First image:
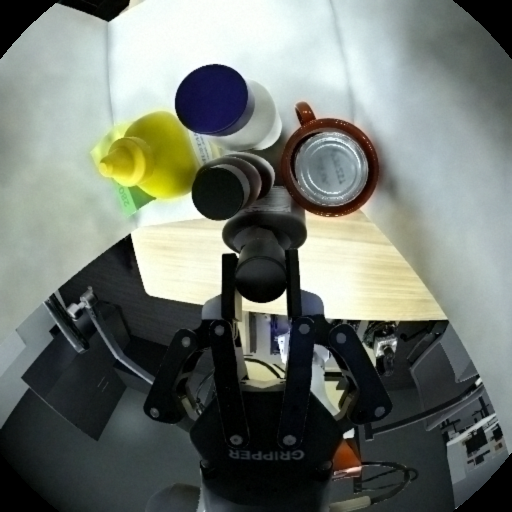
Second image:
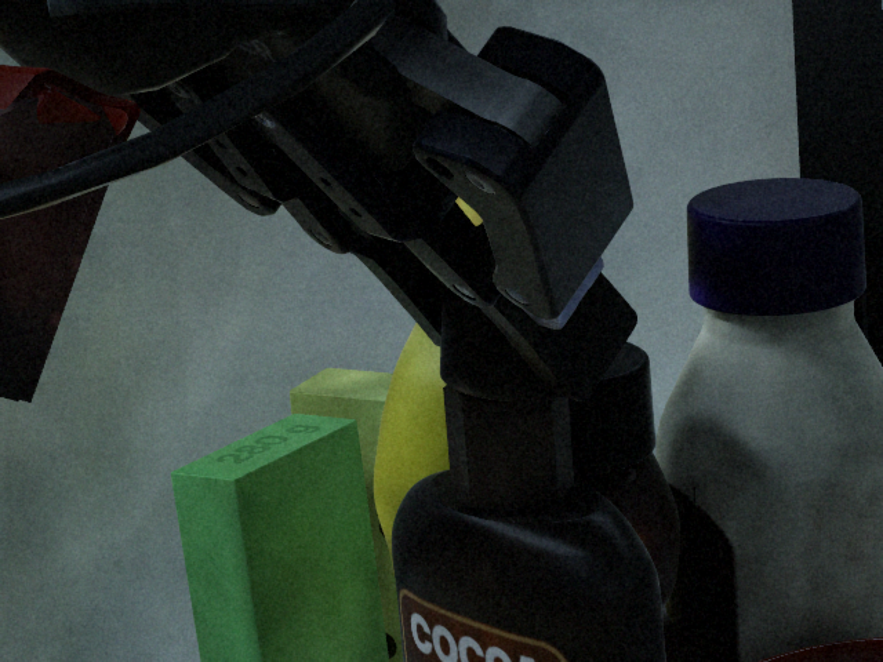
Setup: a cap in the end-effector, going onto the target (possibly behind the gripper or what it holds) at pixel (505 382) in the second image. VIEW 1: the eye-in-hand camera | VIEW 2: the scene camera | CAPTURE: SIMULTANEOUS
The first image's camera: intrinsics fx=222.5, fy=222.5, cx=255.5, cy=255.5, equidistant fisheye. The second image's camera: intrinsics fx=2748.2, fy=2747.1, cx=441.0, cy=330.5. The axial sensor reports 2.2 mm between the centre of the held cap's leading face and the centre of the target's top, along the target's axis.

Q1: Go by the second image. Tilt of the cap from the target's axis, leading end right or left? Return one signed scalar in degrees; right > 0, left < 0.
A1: -6.4

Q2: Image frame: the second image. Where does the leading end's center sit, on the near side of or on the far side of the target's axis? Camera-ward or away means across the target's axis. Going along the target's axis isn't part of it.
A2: Near side

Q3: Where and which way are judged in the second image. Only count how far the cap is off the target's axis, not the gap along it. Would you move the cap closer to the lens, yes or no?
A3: No

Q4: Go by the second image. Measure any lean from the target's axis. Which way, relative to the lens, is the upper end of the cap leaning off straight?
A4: Toward the lens

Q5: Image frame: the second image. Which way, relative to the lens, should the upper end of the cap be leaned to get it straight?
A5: Away from the lens

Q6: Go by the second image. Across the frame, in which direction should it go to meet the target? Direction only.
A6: left

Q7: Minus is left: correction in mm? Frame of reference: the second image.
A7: -2 mm

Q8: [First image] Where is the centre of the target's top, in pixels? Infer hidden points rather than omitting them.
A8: (257, 257)

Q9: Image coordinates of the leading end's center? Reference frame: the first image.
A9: (262, 260)

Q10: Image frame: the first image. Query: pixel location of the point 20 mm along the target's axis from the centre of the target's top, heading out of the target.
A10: (252, 274)

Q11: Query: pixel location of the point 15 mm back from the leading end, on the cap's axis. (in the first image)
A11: (261, 271)

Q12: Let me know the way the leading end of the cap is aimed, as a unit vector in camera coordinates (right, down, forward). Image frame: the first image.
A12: [0.06, -0.40, 0.91]

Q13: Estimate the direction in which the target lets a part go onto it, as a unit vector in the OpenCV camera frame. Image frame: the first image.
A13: [0.15, -0.46, 0.87]

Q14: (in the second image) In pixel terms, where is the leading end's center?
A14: (514, 377)

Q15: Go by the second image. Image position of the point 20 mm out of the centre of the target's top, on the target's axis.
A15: (498, 289)

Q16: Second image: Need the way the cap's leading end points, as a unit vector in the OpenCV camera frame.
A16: [-0.04, 0.94, 0.33]

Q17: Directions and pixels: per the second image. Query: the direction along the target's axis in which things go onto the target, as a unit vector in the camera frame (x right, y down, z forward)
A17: [0.08, 0.95, 0.30]

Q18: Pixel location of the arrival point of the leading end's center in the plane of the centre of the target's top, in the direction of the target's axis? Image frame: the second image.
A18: (515, 387)

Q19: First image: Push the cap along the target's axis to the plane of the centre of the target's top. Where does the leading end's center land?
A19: (262, 258)

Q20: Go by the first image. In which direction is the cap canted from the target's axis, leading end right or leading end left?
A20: Left

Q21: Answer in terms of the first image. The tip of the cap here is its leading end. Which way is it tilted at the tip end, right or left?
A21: left
